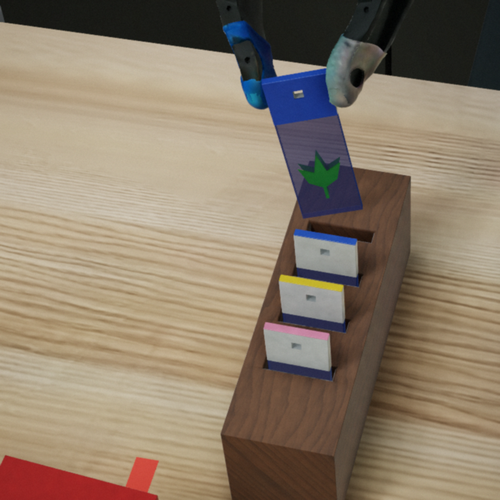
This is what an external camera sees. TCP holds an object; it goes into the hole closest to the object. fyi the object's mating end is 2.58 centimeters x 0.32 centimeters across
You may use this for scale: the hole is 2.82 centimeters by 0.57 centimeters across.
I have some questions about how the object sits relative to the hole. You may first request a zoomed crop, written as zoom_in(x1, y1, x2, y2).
zoom_in(230, 70, 470, 310)
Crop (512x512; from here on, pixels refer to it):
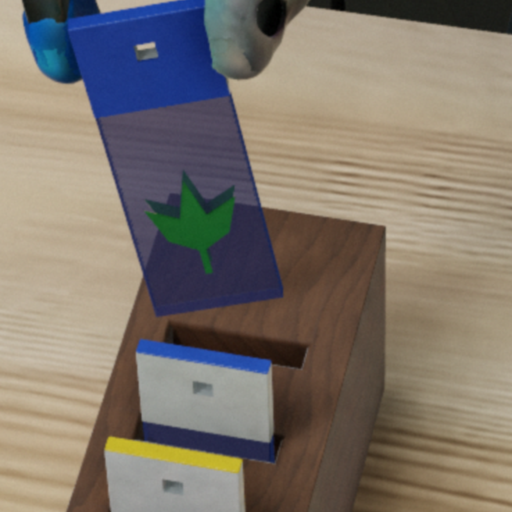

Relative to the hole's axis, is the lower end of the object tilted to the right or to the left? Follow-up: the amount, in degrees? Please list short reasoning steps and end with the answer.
Lower end at (219, 302)
50 mm back along its center line: (166, 116)
If it were straight, that would be at (209, 132)
The difference has a component of 43.0 px to the left
At about 5.33 px/mm, that's 43.0 / 5.33 = 8.1 mm
Its rear end leans asin(8.1 / 50) = 9° that way, so its lower end points to the right
So: 9 degrees right

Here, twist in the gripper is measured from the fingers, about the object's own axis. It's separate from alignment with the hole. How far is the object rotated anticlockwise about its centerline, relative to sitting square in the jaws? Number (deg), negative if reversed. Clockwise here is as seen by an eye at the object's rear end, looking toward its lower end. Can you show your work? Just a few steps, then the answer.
Across its lower end, its midline runs from (156, 312) to (283, 292)
Square in the fingers, that would run from (158, 300) to (281, 304)
So it's rolled about 15° anticlockwise
So: 15

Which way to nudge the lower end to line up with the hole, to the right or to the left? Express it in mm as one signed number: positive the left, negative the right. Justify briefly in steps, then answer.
Lower end at (219, 302), hole at (236, 344)
Gap along the axis ≈ 13.4 mm
Pushed straight in, it lands at (221, 344)
Its miss has a component of 14.5 px to the left
Scale that way ≈ 4.97 px/mm
Offset = 14.5 / 4.97 = 2.9 mm
So: -2.9

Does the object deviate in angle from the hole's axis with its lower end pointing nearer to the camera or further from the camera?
nearer

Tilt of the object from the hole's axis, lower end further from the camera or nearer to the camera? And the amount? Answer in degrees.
6 degrees nearer

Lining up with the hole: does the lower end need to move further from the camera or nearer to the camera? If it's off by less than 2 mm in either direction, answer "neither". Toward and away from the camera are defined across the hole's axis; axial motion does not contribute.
neither

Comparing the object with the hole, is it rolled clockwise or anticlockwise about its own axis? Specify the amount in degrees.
15 degrees anticlockwise
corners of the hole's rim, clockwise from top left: (170, 321), (309, 343), (302, 368), (163, 345)
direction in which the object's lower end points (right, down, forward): [0.24, 0.68, 0.69]
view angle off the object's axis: 47 degrees
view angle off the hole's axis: 39 degrees
